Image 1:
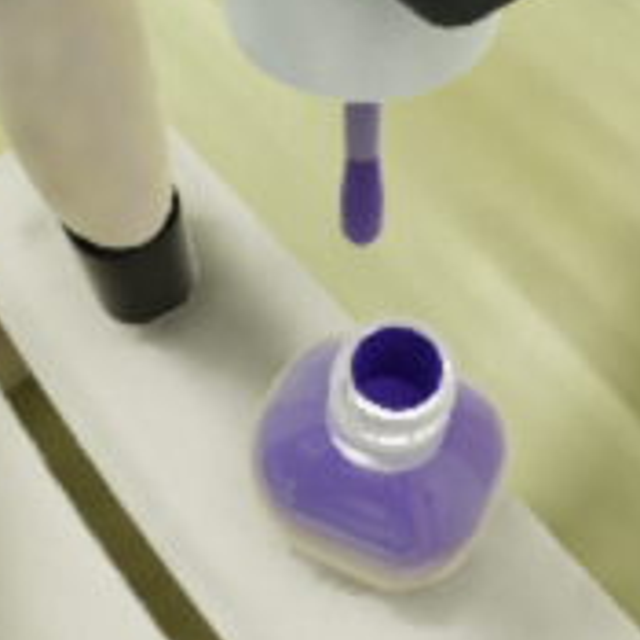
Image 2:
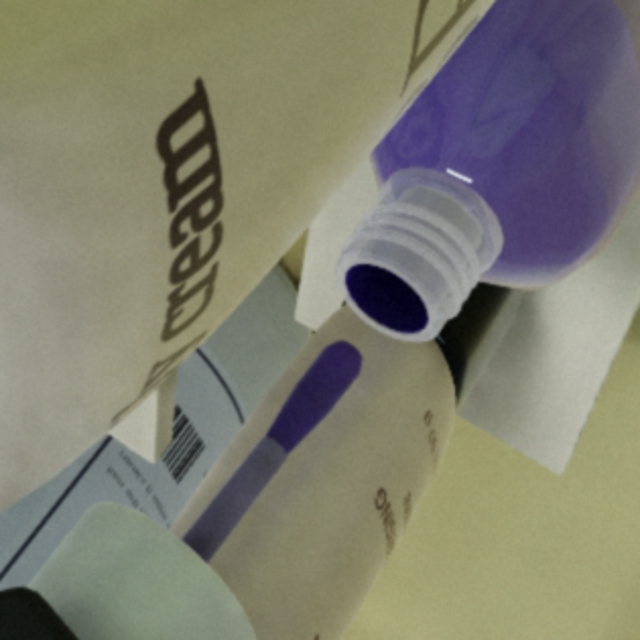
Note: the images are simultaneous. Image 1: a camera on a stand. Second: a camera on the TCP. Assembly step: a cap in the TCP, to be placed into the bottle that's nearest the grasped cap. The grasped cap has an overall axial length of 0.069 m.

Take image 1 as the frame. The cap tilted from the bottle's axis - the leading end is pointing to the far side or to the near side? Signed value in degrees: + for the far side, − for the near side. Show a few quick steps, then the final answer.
If it were straight, the cap would be seen about 34° from end-on
It's seen about 32° from end-on
Its tail end leans 34 - 32 = 2° to the near side, so its leading end points to the far side
Answer: 2
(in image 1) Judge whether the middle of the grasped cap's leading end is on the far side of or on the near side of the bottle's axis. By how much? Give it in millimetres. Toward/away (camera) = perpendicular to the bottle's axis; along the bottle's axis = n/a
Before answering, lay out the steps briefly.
Image 1: leading end at (361, 232), bottle at (396, 367)
Image 2: leading end at (349, 351), bottle at (385, 299)
Let g be the gap along the axis, d the offset away from image 1's camera, and s the offset to the right in image 1
s ≈ -4.9 mm
In image 1 it looks 11.1 mm out along the axis: 0.42 g + 0.9 d + 0.06 s = 11.1
In image 2 it looks 5.9 mm out along the axis: 0.83 g - 0.46 d + 0.33 s = 5.9
Solving: g = 12.8 mm, d = 6.7 mm
Answer: 6.7 mm to the far side
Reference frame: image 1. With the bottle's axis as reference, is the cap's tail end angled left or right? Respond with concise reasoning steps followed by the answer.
Leading end at (361, 232)
20 mm back along its center line: (362, 82)
If it were straight, that would be at (372, 74)
The difference has a component of 8.9 px left
At about 14.26 px/mm, that's 8.9 / 14.26 = 0.6 mm
Its tail end leans asin(0.6 / 20) = 2° that way, so its leading end points right
Answer: Left
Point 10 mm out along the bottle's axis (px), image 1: (405, 320)
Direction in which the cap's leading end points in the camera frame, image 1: [0.06, 0.48, 0.87]
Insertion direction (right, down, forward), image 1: [0.02, 0.51, 0.86]
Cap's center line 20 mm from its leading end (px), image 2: (224, 512)
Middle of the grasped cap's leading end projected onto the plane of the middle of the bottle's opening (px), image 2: (412, 259)
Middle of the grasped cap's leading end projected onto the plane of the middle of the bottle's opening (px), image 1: (356, 301)
